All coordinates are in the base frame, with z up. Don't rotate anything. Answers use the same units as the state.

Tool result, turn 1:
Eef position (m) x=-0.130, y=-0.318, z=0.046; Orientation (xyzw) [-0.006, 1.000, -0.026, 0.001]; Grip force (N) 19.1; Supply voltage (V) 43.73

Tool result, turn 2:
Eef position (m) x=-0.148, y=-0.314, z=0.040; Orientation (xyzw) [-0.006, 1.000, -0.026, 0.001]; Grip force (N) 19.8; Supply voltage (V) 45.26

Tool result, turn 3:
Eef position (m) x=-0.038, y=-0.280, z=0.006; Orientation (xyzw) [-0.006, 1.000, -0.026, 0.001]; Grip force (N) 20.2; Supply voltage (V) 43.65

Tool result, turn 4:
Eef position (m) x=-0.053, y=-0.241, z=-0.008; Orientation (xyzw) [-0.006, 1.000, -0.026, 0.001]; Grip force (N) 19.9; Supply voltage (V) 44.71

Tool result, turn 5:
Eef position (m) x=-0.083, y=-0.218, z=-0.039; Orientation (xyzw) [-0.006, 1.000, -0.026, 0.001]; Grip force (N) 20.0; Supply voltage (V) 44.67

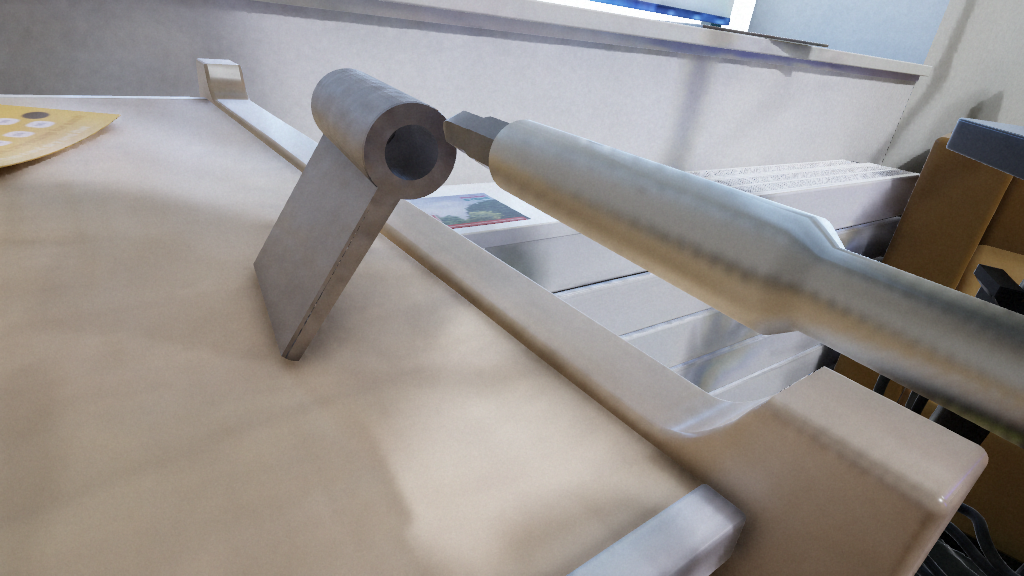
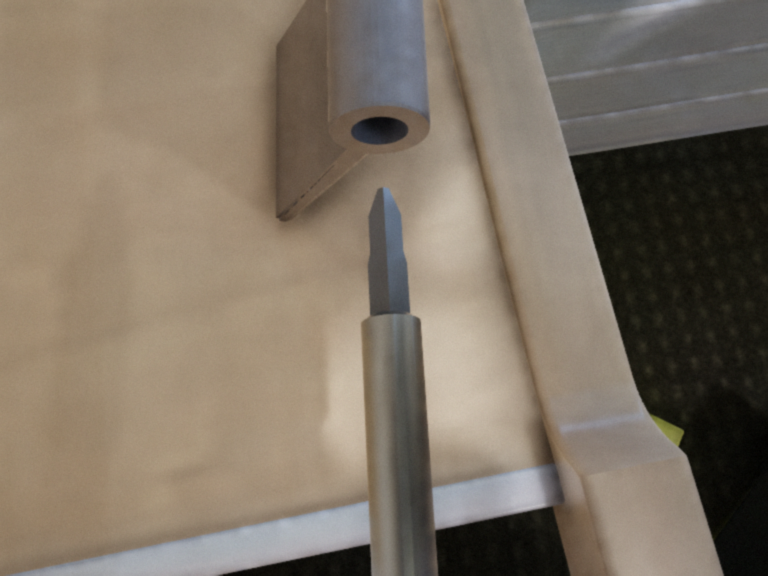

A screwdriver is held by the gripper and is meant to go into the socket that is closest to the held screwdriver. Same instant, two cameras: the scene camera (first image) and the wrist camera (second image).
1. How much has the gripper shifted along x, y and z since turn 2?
x=0.065, y=0.096, z=-0.079
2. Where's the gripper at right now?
x=-0.083, y=-0.218, z=-0.039
